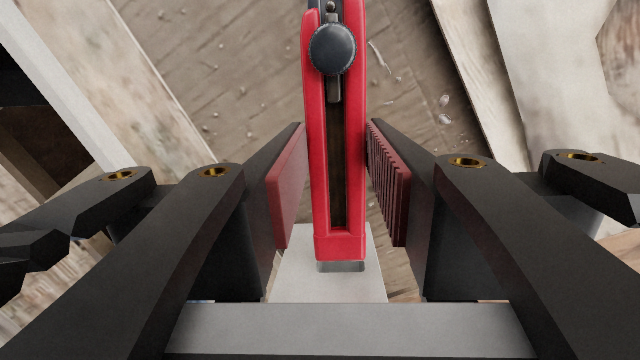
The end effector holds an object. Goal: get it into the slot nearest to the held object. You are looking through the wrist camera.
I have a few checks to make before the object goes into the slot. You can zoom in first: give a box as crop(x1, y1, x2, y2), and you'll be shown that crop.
crop(200, 80, 480, 360)
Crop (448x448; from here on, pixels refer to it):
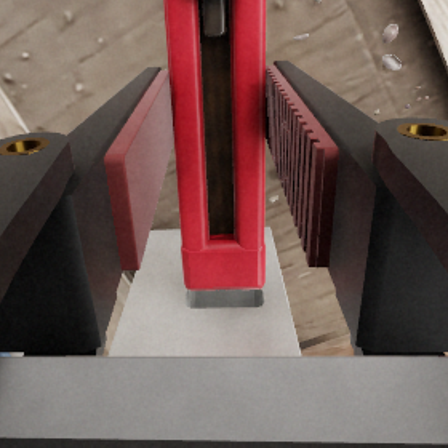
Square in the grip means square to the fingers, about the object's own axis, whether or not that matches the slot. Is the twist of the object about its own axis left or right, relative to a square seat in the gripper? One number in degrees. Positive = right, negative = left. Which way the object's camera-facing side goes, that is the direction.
0
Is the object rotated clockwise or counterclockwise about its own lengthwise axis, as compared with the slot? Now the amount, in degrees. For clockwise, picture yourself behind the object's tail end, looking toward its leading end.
1° counterclockwise
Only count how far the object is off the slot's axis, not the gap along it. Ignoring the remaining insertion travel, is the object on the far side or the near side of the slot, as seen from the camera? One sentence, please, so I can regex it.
It is on the near side.
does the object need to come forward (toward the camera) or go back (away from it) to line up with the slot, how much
back, 6.3 mm
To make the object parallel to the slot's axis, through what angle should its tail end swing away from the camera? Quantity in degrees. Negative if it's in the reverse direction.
1
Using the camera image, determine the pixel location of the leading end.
(224, 283)
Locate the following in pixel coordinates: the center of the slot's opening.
(224, 296)
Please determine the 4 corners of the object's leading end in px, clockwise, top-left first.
(186, 275), (261, 274), (265, 292), (184, 293)
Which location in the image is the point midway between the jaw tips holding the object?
(218, 103)
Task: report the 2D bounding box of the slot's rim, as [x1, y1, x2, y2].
[184, 286, 265, 308]
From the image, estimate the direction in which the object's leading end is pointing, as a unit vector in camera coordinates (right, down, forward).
[0.06, 0.94, 0.34]
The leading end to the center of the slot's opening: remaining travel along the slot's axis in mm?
10.8 mm
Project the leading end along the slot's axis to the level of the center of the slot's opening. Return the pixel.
(225, 307)
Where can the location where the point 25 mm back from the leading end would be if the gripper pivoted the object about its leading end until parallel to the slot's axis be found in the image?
(221, 222)
